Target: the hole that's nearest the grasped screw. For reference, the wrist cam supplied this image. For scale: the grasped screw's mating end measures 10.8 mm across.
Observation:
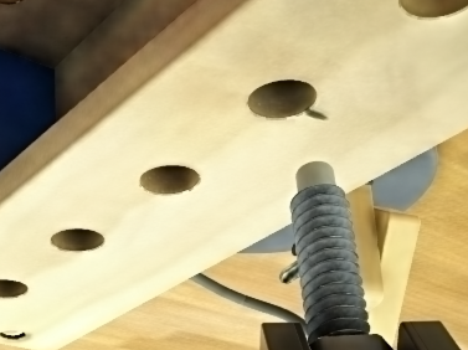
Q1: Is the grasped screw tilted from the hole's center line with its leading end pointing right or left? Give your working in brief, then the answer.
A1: Leading end at (314, 171)
30 mm back along its center line: (334, 304)
If it were straight, that would be at (329, 317)
The difference has a component of 5.5 px right
At about 5.65 px/mm, that's 5.5 / 5.65 = 1.0 mm
Its tail end leans asin(1.0 / 30) = 2° that way, so its leading end points left
Final answer: Left
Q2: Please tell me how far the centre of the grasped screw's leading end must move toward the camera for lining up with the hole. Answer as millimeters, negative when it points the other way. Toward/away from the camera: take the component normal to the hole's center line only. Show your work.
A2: Leading end at (314, 171), hole at (282, 100)
Gap along the axis ≈ 22.1 mm
Pushed straight in, it lands at (303, 74)
Its miss has a component of 23.2 px toward the camera
Scale that way ≈ 2.75 px/mm
Offset = 23.2 / 2.75 = 8.4 mm
Final answer: -8.4
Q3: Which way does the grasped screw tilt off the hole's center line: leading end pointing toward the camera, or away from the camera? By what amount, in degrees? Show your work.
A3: If it were straight, the grasped screw would be seen about 62° from end-on
It's seen about 52° from end-on
Its tail end leans 62 - 52 = 10° toward the camera, so its leading end points away from the camera
Final answer: Away, 10°
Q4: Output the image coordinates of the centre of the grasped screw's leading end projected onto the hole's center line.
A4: (291, 195)
